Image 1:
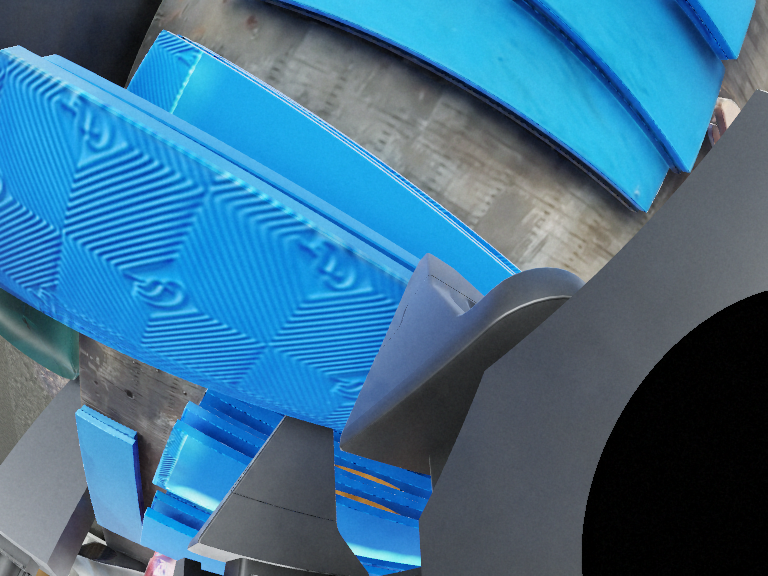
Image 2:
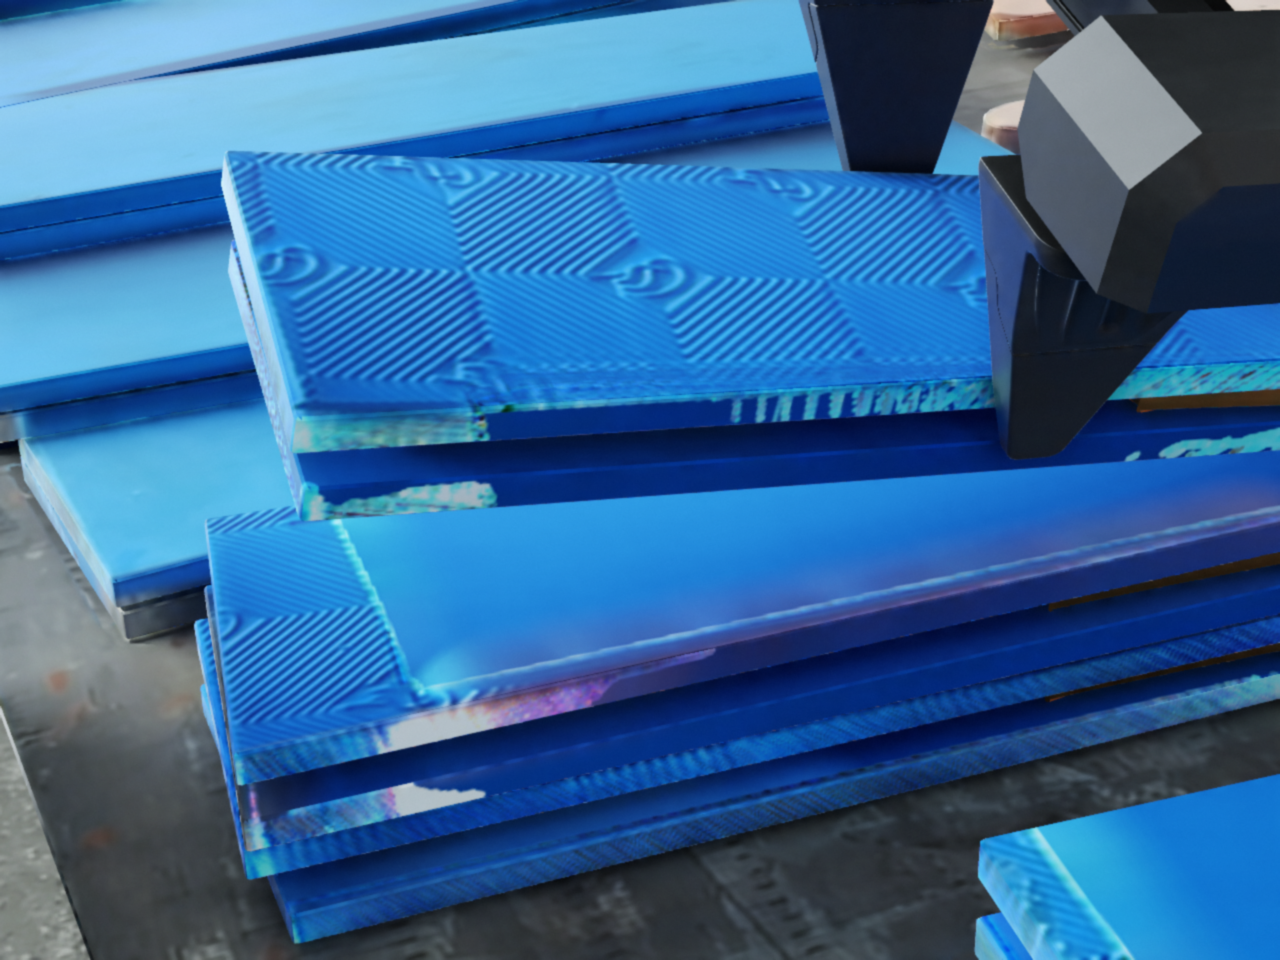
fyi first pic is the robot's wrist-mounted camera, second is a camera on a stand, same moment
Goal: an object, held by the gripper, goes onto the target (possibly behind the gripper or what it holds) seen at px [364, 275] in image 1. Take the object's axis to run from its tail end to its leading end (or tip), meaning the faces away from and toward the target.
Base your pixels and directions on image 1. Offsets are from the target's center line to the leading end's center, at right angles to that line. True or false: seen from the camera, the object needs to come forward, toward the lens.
True
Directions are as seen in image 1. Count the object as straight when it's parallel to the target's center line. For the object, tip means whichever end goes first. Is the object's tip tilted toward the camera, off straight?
Yes.
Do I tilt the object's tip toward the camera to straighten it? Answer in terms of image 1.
No.
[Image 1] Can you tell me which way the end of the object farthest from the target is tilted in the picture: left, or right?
Right
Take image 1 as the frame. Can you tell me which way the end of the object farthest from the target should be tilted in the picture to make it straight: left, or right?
Left
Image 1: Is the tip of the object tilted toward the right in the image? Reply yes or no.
no
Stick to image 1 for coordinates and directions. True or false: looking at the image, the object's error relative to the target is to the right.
True
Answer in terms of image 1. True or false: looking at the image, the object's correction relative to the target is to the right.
False
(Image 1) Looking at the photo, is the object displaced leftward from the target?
No
